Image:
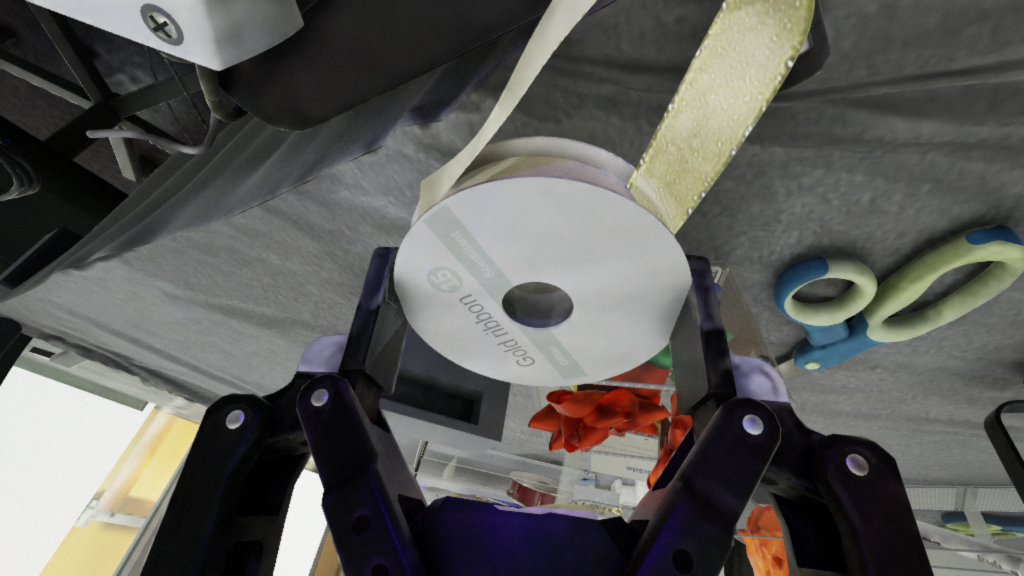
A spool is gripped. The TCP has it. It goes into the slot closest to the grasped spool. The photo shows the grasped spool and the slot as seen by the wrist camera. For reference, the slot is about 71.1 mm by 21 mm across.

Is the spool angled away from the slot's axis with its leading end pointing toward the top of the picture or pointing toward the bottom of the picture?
down

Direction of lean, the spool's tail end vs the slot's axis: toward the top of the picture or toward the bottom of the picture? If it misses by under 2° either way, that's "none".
up

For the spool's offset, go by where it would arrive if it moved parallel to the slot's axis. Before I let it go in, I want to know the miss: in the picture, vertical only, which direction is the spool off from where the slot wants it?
Down

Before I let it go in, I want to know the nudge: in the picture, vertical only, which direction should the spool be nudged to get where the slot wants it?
Up

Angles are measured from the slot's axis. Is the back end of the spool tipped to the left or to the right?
left
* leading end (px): [500, 357]
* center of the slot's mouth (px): [425, 392]
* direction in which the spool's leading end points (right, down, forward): [-0.29, 0.67, 0.69]
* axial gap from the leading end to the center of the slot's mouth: 105.3 mm
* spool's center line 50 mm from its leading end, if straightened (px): [564, 290]
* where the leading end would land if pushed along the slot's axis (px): [435, 424]
